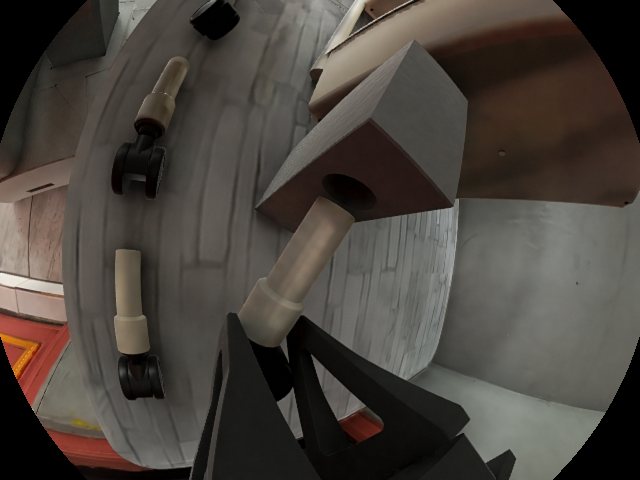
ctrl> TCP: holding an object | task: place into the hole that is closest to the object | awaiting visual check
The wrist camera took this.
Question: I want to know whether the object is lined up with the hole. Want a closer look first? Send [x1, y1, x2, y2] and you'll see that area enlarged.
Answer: [200, 120, 510, 430]
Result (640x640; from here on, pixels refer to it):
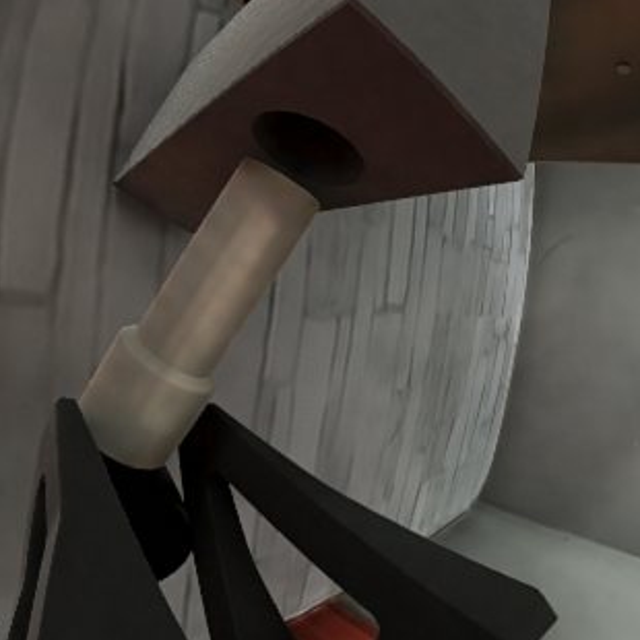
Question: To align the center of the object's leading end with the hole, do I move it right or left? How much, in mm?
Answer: 1.4 mm right
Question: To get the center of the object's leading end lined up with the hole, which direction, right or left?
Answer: right
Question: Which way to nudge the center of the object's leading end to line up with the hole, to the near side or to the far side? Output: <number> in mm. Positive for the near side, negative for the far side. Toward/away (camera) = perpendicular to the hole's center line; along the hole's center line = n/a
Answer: 7.3
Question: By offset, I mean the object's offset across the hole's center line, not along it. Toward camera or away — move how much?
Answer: 7.3 mm toward the camera.
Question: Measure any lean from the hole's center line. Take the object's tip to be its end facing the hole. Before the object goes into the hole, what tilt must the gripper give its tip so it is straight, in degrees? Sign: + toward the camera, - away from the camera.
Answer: -16°
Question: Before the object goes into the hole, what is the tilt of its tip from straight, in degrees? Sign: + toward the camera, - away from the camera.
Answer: +16°
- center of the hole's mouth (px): (307, 151)
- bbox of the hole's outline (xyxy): [251, 110, 365, 185]
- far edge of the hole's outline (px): (295, 173)
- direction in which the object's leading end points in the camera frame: [0.54, -0.84, -0.04]
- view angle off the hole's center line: 62 degrees
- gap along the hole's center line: 3.6 mm
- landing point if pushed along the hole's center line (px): (291, 164)
